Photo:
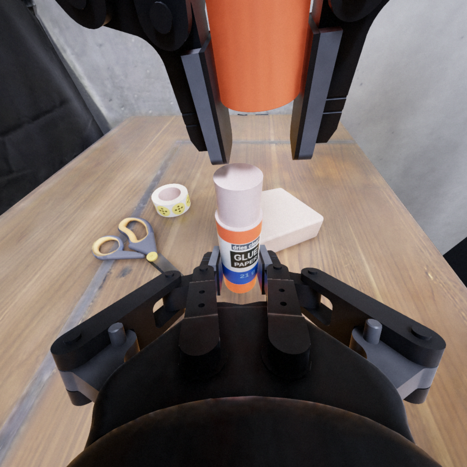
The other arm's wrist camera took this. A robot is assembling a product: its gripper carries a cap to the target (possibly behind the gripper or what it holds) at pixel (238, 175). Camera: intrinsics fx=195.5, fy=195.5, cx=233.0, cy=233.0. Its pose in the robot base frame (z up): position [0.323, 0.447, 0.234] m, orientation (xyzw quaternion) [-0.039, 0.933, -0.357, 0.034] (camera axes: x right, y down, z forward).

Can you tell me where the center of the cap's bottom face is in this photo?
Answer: (259, 93)
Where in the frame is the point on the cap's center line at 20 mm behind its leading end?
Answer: (257, 5)
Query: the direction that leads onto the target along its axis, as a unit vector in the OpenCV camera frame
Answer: [0.04, 0.67, 0.74]
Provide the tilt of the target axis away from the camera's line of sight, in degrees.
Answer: 59 degrees
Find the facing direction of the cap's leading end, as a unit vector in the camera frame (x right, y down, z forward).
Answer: [0.13, 0.56, 0.82]
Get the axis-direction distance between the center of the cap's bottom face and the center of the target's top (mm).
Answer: 32.4 mm
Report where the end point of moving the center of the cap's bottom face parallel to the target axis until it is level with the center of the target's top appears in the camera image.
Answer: (254, 175)
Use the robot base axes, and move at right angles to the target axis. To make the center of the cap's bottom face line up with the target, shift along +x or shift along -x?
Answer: +x
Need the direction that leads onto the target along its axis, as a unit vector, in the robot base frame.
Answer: [0.00, 0.00, -1.00]
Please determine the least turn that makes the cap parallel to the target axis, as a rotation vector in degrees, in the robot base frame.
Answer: [8, -5, 0]
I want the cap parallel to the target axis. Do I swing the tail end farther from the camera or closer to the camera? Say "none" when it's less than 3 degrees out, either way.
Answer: farther
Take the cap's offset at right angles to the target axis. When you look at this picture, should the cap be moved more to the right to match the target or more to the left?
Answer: left
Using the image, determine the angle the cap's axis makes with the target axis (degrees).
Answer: 10 degrees
